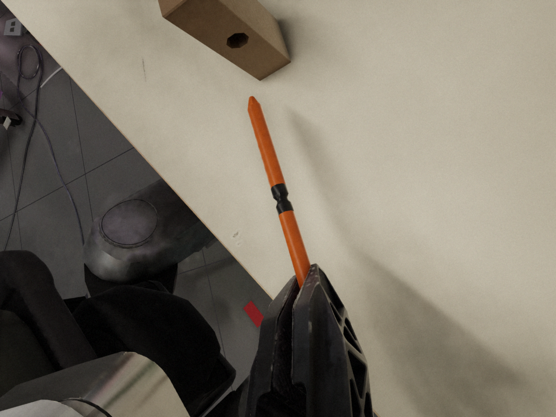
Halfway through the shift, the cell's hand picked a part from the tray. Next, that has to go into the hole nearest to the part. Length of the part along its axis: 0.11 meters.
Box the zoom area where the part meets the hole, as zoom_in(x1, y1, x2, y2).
zoom_in(190, 30, 350, 190)
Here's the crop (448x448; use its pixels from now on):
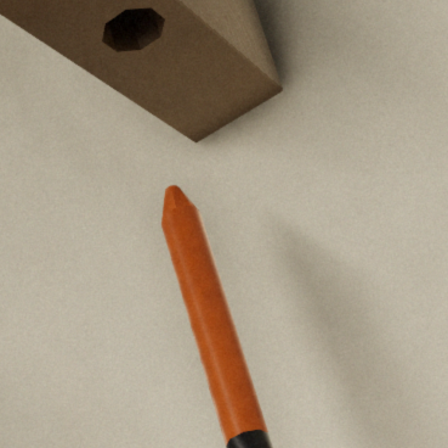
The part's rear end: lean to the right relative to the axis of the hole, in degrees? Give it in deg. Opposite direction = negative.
0
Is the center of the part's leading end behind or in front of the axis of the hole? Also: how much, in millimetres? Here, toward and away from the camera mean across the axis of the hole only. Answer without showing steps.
behind, 6 mm
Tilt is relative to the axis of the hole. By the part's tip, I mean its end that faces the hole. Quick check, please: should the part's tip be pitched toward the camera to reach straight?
Yes
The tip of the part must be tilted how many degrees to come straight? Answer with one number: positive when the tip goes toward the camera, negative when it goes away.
+8°
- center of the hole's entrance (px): [133, 30]
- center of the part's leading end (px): [172, 190]
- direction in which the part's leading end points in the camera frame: [-0.27, -0.90, 0.34]
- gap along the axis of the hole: 27 mm
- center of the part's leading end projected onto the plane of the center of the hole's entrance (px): [131, 55]
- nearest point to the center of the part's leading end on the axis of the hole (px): [176, 168]
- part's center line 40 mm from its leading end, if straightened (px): [237, 404]
